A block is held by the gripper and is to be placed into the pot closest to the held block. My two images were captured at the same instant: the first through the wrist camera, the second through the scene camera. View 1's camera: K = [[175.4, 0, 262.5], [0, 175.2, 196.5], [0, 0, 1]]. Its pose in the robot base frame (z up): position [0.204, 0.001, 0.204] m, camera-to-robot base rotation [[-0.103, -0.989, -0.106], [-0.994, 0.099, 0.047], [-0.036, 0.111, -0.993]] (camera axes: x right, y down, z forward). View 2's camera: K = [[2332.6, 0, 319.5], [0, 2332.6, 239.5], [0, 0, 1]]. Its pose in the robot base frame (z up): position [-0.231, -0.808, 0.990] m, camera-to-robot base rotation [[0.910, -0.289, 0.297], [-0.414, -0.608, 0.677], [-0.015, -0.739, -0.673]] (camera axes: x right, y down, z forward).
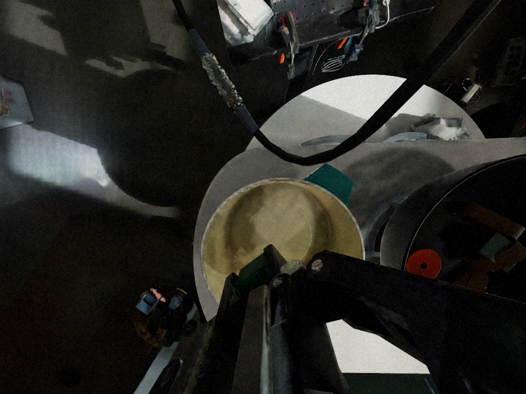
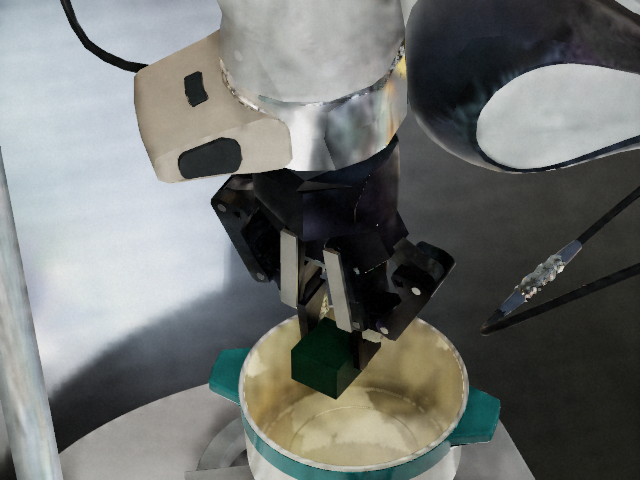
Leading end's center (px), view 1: [268, 274]
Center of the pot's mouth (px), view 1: [281, 260]
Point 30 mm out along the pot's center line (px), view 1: [284, 284]
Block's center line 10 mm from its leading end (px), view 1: [268, 282]
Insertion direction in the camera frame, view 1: [0.04, -0.11, 0.99]
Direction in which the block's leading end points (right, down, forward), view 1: [0.03, -0.10, 0.99]
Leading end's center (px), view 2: [329, 371]
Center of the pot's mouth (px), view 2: [353, 382]
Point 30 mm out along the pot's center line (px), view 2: [353, 343]
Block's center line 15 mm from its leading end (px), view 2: [329, 352]
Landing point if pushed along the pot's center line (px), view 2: [329, 375]
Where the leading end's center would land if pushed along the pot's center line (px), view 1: [268, 273]
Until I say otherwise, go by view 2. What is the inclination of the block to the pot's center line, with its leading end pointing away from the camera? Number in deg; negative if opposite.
0
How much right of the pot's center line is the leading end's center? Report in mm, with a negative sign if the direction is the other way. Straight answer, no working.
-13.0
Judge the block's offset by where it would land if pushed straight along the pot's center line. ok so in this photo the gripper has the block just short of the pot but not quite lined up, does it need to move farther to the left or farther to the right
farther to the right
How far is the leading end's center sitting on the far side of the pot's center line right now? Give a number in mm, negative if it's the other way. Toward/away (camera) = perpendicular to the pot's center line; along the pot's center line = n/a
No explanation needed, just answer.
+6.1
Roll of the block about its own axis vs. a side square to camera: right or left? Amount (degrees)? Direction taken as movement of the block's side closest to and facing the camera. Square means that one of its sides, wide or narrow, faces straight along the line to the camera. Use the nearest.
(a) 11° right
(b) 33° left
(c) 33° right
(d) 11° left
b
